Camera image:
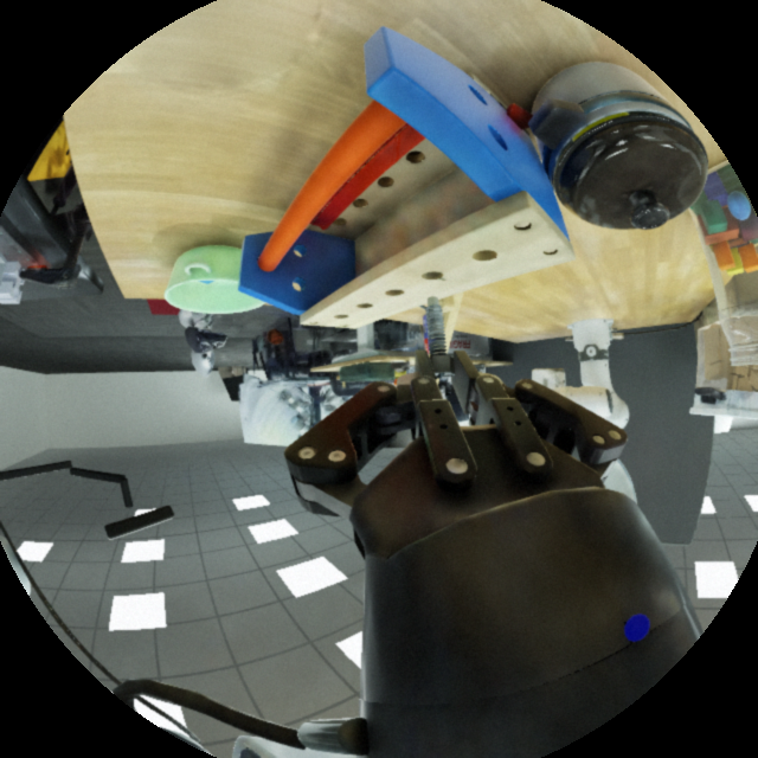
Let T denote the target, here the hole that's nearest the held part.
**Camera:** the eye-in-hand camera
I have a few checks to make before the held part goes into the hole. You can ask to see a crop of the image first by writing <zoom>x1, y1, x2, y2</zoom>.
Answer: <zoom>370, 250, 490, 370</zoom>
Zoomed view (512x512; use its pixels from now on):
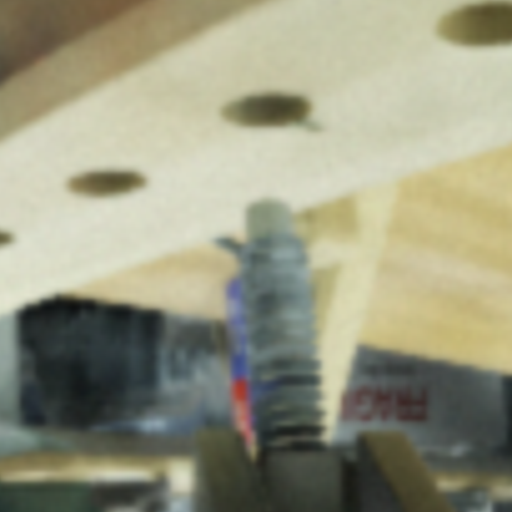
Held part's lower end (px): (267, 207)
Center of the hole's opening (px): (267, 112)
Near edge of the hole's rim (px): (265, 94)
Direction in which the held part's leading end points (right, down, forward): [-0.03, -0.98, 0.20]
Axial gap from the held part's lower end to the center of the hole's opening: 14.0 mm
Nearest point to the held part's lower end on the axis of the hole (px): (276, 199)
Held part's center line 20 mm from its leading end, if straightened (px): (278, 336)
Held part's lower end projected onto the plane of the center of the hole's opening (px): (259, 122)

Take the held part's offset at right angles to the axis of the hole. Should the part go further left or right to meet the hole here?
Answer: right

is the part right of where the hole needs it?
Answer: no

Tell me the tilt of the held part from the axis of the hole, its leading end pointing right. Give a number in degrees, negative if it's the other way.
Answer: -1

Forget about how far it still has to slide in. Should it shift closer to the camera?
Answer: Yes

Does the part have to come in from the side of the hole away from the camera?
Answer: Yes

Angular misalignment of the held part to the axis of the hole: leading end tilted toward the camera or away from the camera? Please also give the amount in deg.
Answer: Away, 10 degrees

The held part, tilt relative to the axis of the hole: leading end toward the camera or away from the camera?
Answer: Away
